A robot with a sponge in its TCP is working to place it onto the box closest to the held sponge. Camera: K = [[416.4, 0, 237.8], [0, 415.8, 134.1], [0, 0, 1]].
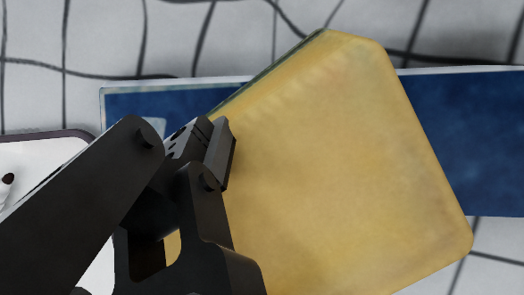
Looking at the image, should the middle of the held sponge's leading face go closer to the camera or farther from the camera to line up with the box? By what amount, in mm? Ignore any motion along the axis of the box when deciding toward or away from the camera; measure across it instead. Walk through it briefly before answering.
Leading end at (268, 181), box at (312, 146)
Gap along the axis ≈ 8.8 mm
Pushed straight on, it lands at (270, 174)
Its miss has a component of 36.5 px farther from the camera
Scale that way ≈ 2.35 px/mm
Offset = 36.5 / 2.35 = 15.5 mm
So: Closer, 15.5 mm
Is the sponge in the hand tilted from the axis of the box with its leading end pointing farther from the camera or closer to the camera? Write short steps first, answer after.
Leading end at (268, 181)
30 mm back along its center line: (256, 221)
If it were straight, that would be at (257, 212)
The difference has a component of 8.9 px farther from the camera
At about 2.82 px/mm, that's 8.9 / 2.82 = 3.2 mm
Its rear end leans asin(3.2 / 30) = 6° that way, so its leading end points closer to the camera
So: Closer
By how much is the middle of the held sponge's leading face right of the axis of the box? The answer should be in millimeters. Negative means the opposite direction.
-13.8
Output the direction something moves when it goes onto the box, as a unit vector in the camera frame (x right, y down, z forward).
[0.18, -0.22, 0.96]
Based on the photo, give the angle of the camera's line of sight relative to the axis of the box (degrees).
15°
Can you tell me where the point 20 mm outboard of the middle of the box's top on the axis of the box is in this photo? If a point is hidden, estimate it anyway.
(311, 161)
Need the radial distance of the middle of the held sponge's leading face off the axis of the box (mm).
20.7 mm
